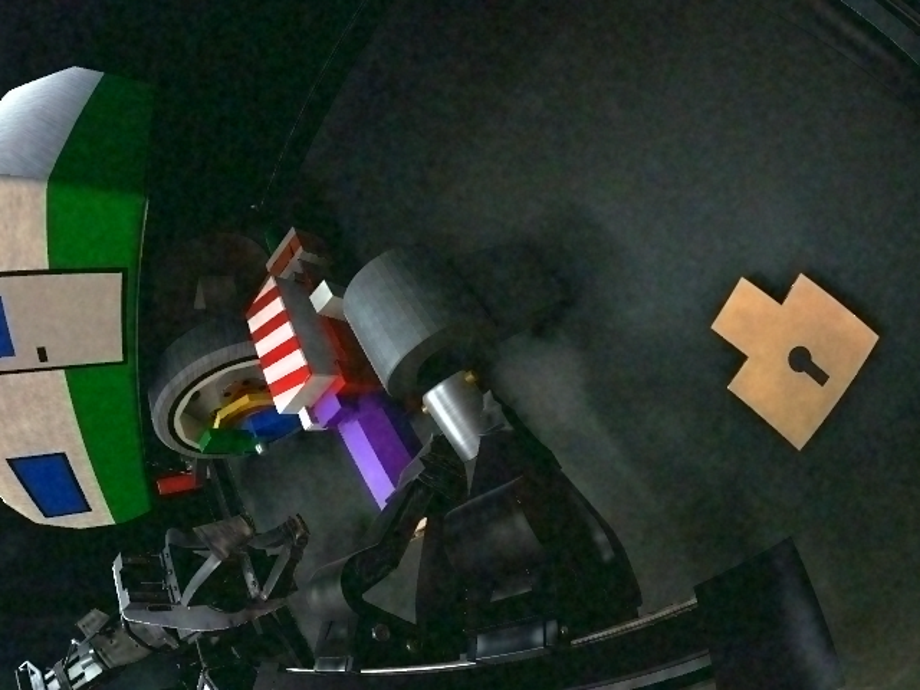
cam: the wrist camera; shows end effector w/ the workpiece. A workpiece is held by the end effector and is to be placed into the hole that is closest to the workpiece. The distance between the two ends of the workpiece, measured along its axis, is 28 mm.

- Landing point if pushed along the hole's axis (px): (434, 370)
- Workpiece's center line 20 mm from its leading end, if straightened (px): (472, 428)
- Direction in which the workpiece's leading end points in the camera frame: [-0.55, -0.82, 0.16]
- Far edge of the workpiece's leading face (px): (444, 385)
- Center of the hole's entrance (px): (443, 361)
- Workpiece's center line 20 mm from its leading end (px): (473, 429)
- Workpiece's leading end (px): (443, 383)

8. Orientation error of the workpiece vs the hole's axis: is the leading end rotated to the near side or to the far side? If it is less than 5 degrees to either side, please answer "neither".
Near side

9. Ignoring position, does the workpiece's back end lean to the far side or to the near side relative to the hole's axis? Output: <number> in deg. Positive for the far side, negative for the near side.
+15
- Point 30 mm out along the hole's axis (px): (488, 428)
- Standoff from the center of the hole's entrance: 6 mm
